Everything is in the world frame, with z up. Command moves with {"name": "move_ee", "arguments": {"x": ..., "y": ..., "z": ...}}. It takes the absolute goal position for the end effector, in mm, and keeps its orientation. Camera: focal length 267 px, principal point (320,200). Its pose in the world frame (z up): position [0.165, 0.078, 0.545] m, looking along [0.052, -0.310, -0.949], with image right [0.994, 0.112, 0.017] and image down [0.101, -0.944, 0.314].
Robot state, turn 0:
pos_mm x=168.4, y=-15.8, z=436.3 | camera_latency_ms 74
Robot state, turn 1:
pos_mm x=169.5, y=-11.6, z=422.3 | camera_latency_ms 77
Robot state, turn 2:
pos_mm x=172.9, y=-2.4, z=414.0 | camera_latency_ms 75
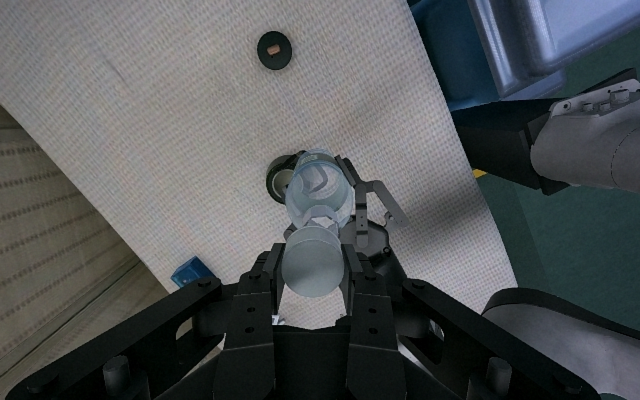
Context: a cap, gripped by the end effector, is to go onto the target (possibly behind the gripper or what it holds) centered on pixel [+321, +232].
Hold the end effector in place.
{"name": "move_ee", "arguments": {"x": 172.9, "y": -2.4, "z": 414.0}}
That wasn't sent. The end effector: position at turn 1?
x=169.5, y=-11.6, z=422.3
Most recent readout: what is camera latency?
75 ms
